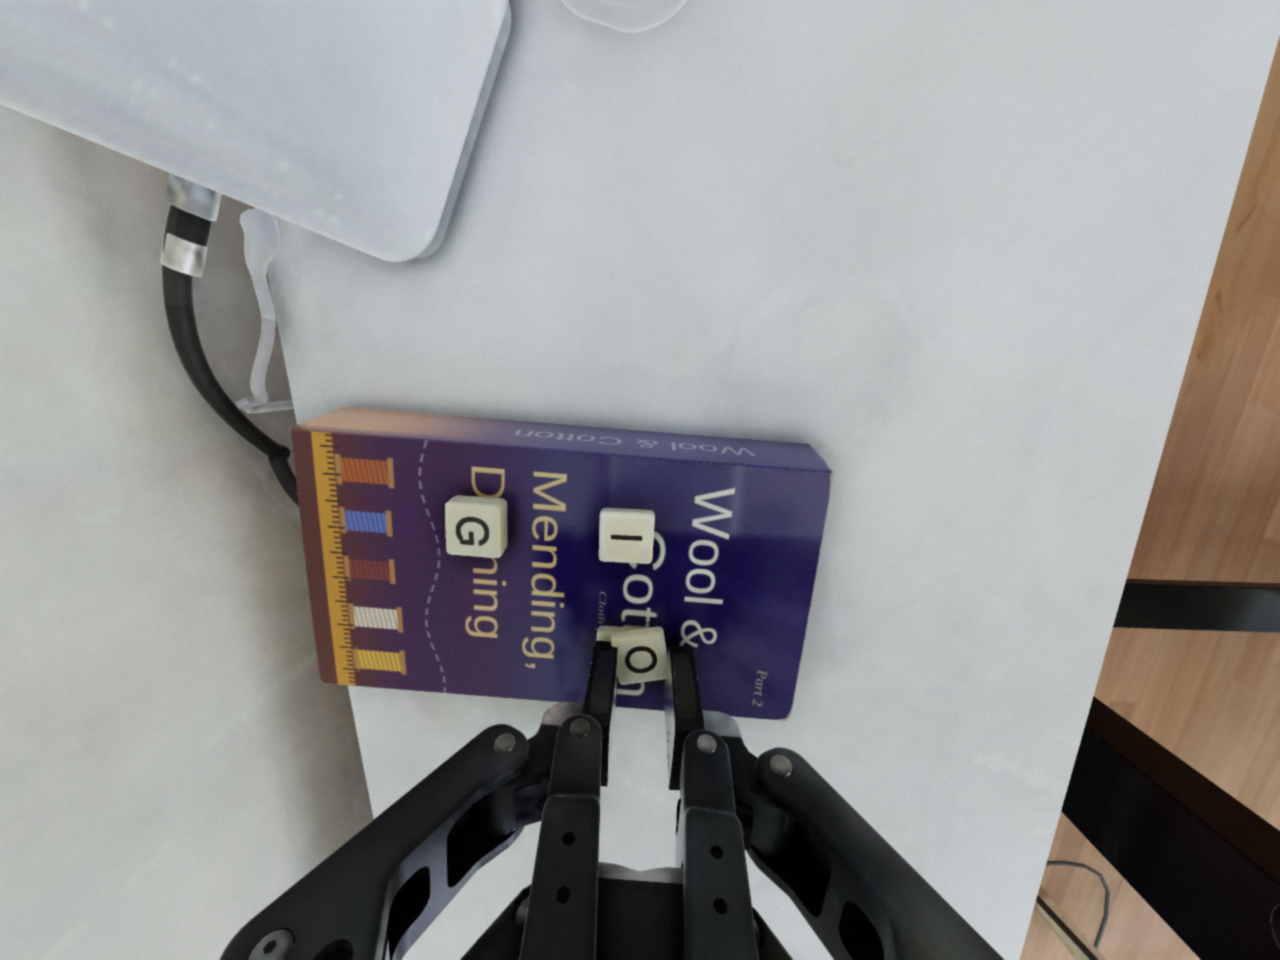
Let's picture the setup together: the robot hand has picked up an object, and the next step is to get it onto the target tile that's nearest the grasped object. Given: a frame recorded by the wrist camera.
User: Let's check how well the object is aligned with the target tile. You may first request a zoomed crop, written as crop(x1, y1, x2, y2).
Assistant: crop(550, 570, 710, 730)
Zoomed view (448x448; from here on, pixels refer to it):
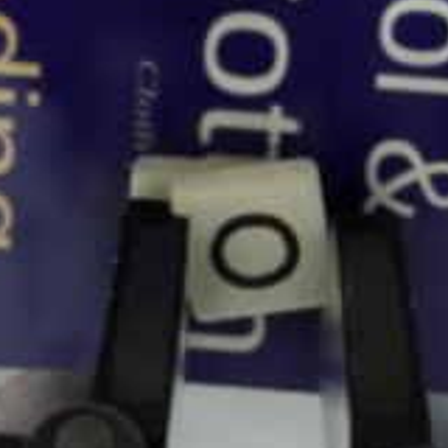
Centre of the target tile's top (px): (198, 240)
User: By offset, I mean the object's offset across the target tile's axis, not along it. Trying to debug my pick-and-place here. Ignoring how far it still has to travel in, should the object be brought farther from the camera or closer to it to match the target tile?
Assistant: Farther
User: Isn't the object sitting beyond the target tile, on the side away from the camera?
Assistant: No
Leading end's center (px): (254, 231)
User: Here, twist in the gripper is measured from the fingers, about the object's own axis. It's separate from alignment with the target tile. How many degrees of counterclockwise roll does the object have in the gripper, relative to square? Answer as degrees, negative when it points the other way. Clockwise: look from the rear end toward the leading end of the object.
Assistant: 14
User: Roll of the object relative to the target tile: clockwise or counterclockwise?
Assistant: Counterclockwise
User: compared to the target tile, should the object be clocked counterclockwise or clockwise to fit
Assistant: clockwise
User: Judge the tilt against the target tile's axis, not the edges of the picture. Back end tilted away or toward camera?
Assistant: toward
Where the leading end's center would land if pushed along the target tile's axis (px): (254, 222)
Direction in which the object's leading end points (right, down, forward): [0.01, -0.18, 0.98]
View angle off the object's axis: 32 degrees
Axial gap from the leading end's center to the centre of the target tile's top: 2 mm
